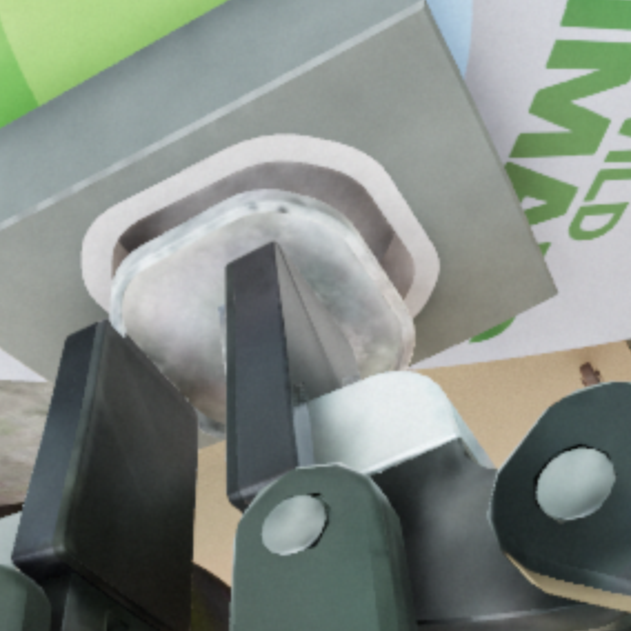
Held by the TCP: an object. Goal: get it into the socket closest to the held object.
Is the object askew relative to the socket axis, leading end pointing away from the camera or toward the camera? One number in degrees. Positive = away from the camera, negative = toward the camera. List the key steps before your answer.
Leading end at (265,323)
10 mm back along its center line: (274,375)
If it were straight, that would be at (277,387)
The difference has a component of 10.1 px toward the camera
At about 4.06 px/mm, that's 10.1 / 4.06 = 2.5 mm
Its rear end leans asin(2.5 / 10) = 14° that way, so its leading end points away from the camera
Answer: 14
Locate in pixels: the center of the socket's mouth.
(270,281)
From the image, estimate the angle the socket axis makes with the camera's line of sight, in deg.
52°
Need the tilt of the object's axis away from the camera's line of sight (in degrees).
41°
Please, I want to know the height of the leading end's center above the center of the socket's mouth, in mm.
7.3 mm
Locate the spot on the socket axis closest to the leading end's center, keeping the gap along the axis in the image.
(278,323)
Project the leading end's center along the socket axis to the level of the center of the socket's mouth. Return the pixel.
(257,281)
